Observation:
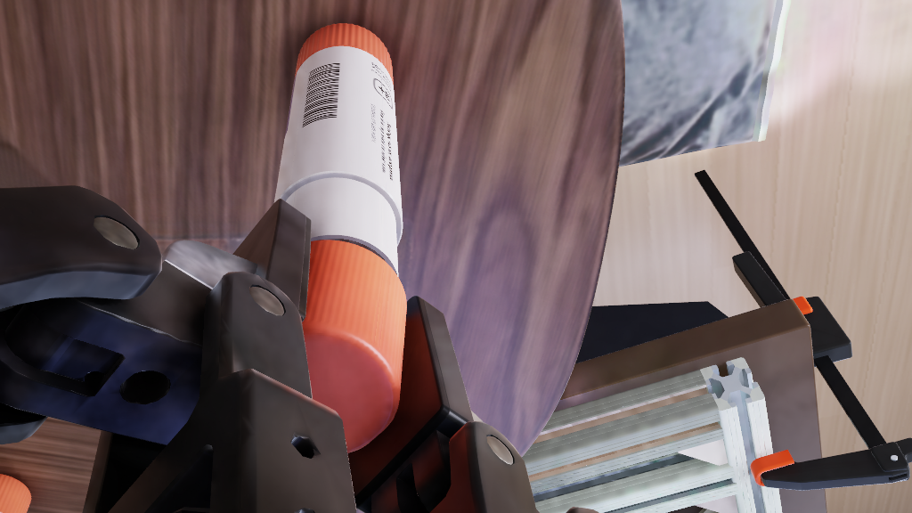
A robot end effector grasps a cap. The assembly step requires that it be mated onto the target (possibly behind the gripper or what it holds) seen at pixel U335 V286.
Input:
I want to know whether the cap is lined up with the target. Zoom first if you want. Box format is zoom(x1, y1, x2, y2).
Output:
zoom(150, 140, 480, 470)
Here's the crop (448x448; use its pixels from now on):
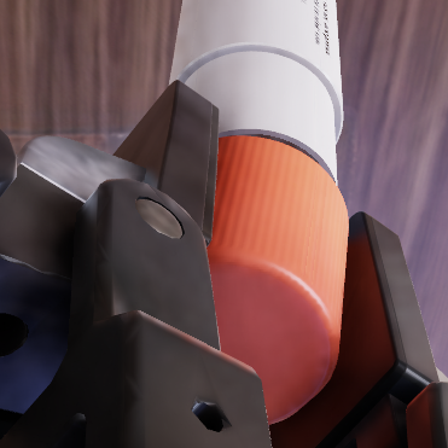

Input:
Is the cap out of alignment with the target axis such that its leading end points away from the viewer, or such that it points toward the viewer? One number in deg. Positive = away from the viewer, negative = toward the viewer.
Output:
6

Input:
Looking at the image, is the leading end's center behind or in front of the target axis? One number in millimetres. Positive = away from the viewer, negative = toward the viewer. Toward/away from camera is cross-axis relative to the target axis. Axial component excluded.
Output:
-1

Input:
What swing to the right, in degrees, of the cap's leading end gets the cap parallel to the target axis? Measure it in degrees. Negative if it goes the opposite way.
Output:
-5

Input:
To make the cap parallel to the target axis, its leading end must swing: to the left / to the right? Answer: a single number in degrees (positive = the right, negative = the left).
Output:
-5

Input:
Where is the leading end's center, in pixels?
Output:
x=247, y=222

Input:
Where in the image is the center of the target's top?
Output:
x=251, y=198

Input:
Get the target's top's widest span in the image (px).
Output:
175 px

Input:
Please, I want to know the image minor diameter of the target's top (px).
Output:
133 px

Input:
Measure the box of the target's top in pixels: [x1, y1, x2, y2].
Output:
[163, 128, 337, 262]

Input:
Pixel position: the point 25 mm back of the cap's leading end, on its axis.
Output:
x=221, y=347

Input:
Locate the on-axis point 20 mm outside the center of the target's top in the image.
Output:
x=246, y=302

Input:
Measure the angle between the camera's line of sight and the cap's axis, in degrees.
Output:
35°

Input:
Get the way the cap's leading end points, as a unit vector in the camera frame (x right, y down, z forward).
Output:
[-0.02, -0.51, 0.86]

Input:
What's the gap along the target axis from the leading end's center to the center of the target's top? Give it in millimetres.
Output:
6 mm

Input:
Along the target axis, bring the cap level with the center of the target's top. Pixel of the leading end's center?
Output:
x=248, y=195
